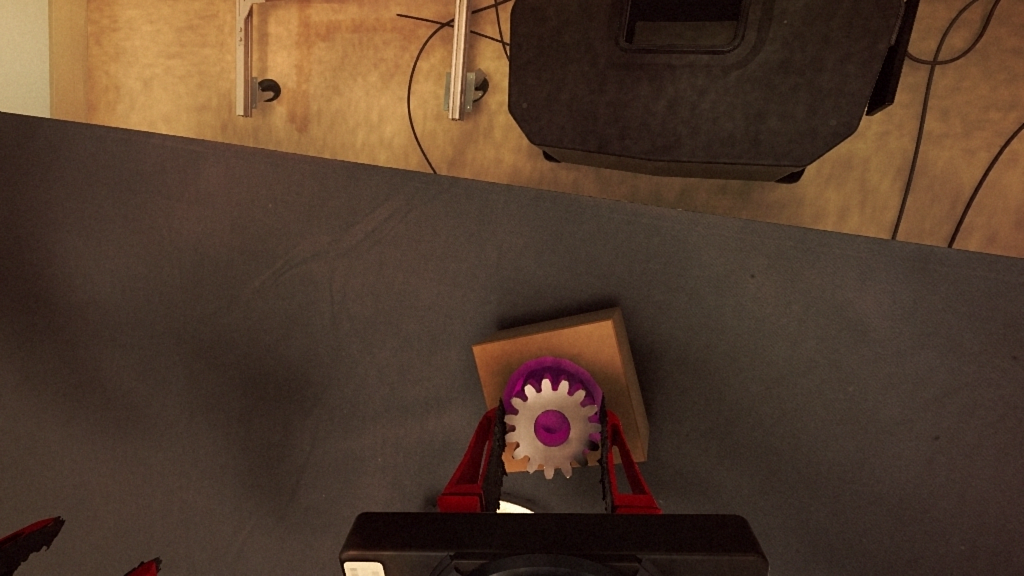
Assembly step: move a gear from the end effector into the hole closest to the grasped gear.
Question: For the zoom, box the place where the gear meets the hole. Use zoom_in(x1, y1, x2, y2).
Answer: zoom_in(490, 330, 650, 490)
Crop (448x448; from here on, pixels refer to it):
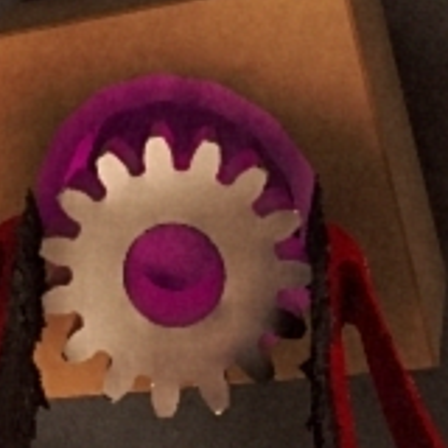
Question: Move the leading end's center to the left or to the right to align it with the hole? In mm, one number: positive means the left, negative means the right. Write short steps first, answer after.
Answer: Leading end at (175,245), hole at (176,220)
Gap along the axis ≈ 10.0 mm
Pushed straight in, it lands at (189,224)
Its miss has a component of 12.6 px to the right
Scale that way ≈ 5.46 px/mm
Offset = 12.6 / 5.46 = 2.3 mm
=> 2.3
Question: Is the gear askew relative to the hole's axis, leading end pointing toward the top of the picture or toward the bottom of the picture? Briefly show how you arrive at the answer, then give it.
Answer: Leading end at (175,245)
20 mm back along its center line: (174,268)
If it were straight, that would be at (144,294)
The difference has a component of 26.9 px toward the top of the picture
At about 6.1 px/mm, that's 26.9 / 6.1 = 4.4 mm
Its rear end leans asin(4.4 / 20) = 13° that way, so its leading end points toward the bottom of the picture
=> down
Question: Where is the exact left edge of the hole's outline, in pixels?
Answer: (60,205)
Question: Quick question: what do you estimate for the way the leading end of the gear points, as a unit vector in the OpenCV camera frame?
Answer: [0.10, 0.11, 0.99]
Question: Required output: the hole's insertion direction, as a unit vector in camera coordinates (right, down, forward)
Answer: [0.33, -0.11, 0.94]
